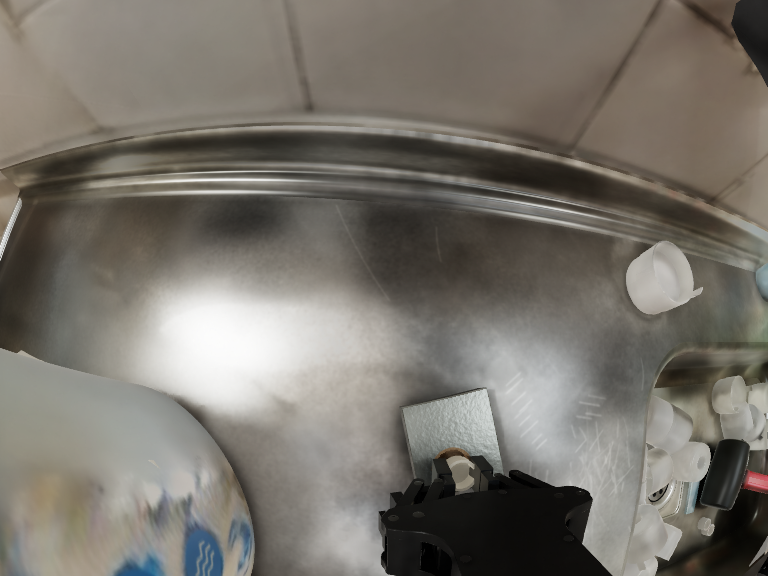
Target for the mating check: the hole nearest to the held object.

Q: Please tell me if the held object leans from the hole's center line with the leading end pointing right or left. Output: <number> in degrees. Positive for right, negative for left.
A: 0.1
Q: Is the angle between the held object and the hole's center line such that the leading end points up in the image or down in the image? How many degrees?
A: up, 0.8°
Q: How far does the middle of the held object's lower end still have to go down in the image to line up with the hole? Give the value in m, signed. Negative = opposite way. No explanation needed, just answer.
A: -0.0018
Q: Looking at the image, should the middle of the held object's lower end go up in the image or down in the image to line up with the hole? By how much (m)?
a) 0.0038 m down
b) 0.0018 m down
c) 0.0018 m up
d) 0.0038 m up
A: c
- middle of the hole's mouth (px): (452, 467)
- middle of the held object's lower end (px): (455, 470)
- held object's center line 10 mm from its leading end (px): (459, 474)
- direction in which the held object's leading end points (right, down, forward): [-0.02, 0.30, 0.95]
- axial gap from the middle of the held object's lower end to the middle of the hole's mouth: 0.0012 m
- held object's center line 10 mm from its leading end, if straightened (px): (459, 473)
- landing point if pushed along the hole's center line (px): (455, 469)
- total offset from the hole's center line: 0.0026 m
